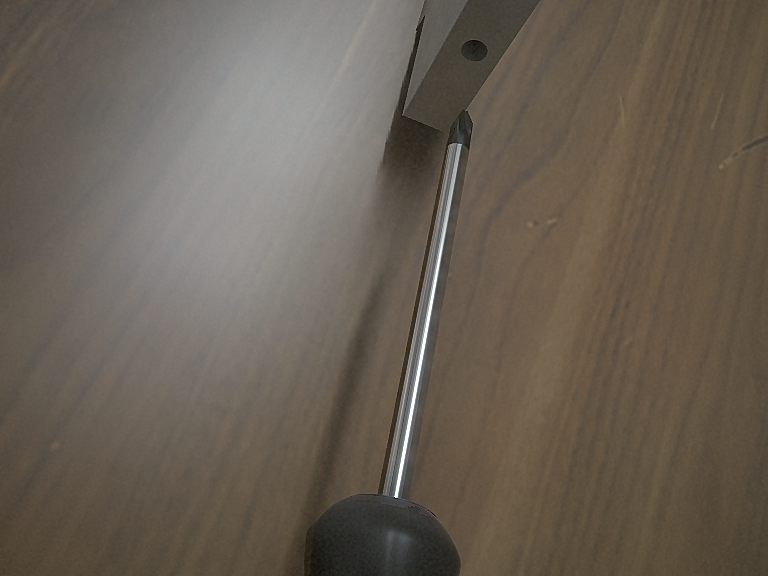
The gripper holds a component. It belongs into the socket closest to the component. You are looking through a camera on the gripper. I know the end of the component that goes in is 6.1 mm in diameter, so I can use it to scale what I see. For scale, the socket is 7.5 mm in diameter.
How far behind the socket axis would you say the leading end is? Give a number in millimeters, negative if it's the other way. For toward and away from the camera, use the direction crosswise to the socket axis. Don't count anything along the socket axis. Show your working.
Leading end at (464, 111), socket at (474, 50)
Gap along the axis ≈ 26.3 mm
Pushed straight in, it lands at (475, 43)
Its miss has a component of 7.0 px toward the viewer
Scale that way ≈ 2.92 px/mm
Offset = 7.0 / 2.92 = 2.4 mm
Final answer: -2.4
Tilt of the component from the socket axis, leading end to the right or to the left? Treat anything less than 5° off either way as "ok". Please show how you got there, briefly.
Leading end at (464, 111)
50 mm back along its center line: (434, 271)
If it were straight, that would be at (437, 272)
The difference has a component of 3.3 px to the left
At about 4.5 px/mm, that's 3.3 / 4.5 = 0.7 mm
Its rear end leans asin(0.7 / 50) = 1° that way, so its leading end points to the right
Final answer: ok
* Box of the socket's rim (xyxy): [461, 39, 487, 61]
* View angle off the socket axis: 40°
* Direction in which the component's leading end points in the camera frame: [0.19, -0.84, 0.51]
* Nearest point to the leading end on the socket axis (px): (462, 118)
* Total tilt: 1°
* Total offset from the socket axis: 2.4 mm
